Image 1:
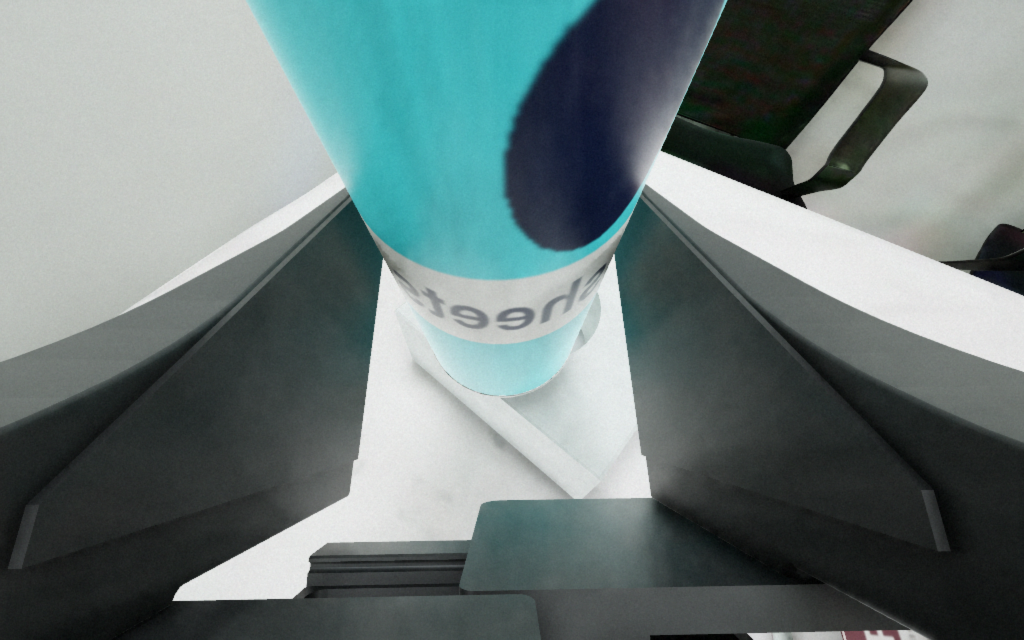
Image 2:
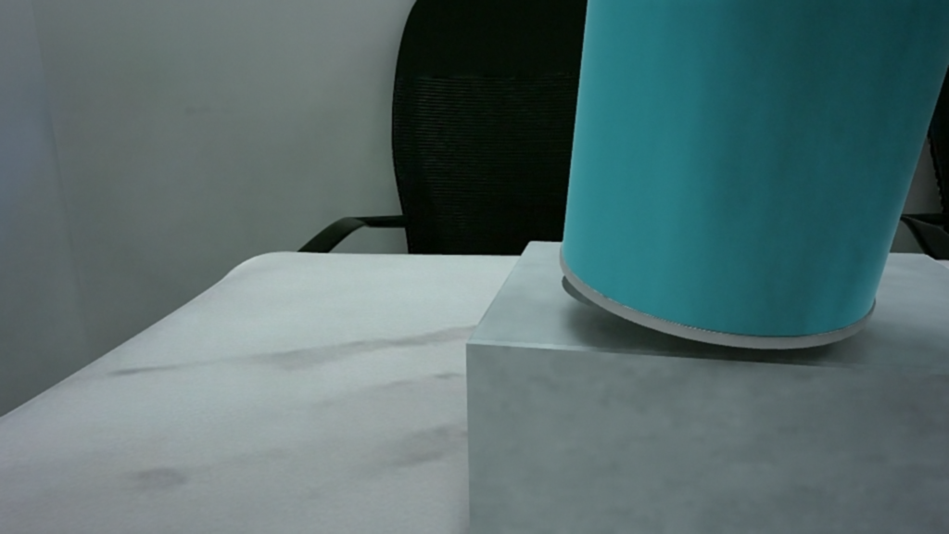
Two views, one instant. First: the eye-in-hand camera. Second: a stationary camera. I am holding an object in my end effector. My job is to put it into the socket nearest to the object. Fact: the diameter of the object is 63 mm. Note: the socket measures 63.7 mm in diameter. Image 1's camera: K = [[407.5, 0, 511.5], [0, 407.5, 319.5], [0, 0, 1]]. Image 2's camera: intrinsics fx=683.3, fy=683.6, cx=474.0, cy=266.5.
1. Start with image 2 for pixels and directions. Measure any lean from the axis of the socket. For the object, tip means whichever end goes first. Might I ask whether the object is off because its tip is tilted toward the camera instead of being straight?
No

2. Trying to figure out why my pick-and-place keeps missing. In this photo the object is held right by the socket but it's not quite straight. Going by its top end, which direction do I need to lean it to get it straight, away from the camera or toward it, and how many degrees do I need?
Away from the camera, 8°

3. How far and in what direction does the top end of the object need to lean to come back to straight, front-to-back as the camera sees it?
8° away from the camera

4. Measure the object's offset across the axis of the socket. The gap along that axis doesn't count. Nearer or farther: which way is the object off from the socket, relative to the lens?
Nearer

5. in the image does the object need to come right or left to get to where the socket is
left

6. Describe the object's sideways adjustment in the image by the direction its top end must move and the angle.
Left, 6°

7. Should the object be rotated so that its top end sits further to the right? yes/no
no

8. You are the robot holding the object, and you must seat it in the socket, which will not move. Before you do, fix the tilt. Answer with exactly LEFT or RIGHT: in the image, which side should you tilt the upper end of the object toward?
LEFT
